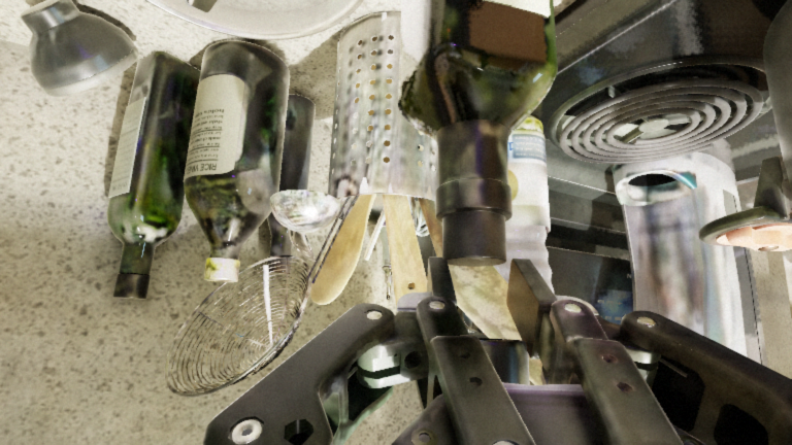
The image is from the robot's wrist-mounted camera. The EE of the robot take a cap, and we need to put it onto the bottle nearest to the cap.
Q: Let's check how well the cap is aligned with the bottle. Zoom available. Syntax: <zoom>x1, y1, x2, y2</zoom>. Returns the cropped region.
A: <zoom>400, 230, 550, 380</zoom>
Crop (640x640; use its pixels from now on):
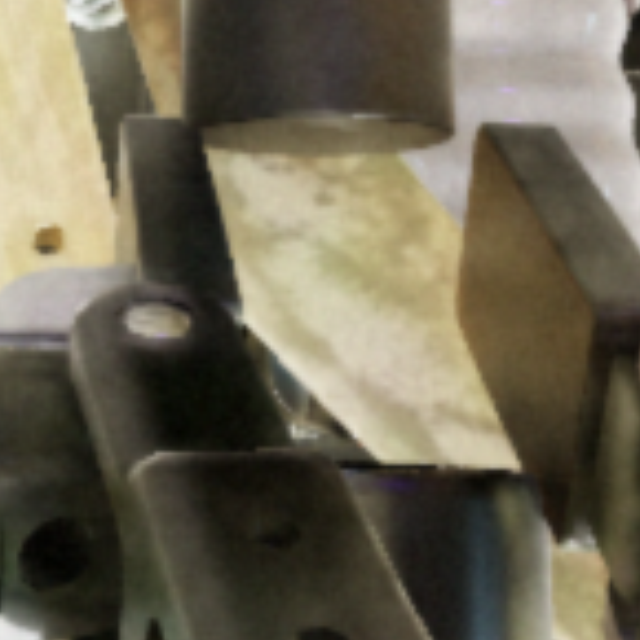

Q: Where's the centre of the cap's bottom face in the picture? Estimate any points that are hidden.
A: (359, 465)

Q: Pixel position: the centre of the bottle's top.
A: (317, 138)

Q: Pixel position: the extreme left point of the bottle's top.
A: (180, 139)

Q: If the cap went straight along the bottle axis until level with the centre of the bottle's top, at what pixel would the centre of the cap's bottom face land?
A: (352, 130)

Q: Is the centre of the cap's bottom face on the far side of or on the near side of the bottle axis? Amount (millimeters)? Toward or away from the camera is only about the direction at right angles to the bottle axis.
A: Can't tell exactly from this view: probably between 12 mm to the near side and 0 mm. A closer look or another angle would help.

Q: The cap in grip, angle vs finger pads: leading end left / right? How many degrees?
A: Unclear from this view: somewhere between 8.0° left and 20.0° right. I'd look again from closer, or from another side.

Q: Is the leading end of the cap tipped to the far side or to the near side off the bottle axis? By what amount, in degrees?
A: Near side, 0.4°

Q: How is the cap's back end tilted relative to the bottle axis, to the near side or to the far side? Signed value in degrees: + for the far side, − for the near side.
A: +0.4

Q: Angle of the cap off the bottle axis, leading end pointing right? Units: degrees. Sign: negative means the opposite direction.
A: +0.4
